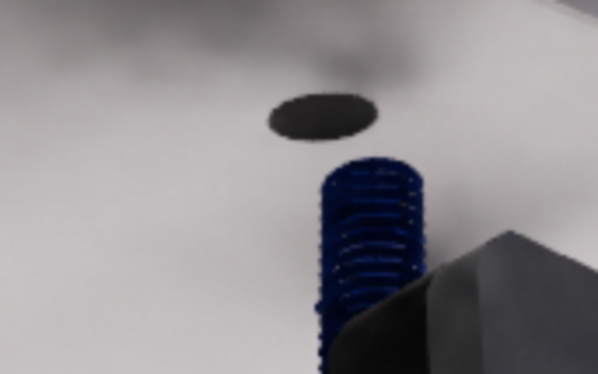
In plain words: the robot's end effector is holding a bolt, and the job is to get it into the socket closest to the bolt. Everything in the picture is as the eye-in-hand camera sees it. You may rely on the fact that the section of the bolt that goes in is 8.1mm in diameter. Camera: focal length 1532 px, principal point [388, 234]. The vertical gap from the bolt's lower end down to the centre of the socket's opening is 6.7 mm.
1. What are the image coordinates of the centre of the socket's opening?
[323, 119]
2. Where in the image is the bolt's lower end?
[372, 182]
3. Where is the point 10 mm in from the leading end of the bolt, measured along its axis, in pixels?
[373, 293]
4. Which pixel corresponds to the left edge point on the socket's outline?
[268, 124]
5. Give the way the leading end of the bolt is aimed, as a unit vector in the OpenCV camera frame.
[-0.01, -0.85, 0.52]
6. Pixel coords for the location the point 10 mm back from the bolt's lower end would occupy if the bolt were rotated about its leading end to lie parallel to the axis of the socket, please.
[384, 303]
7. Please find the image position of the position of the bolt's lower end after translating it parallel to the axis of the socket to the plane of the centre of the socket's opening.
[364, 105]
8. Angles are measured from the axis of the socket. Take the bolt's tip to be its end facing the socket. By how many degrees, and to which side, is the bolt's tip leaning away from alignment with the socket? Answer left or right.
5 degrees, right
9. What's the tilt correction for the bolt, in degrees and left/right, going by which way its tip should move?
5° left
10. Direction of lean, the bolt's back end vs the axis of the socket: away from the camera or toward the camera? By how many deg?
11° toward
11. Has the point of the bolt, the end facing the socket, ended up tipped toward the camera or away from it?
Away from it
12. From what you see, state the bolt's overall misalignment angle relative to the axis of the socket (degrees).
12
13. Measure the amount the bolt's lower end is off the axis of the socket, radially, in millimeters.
3.8
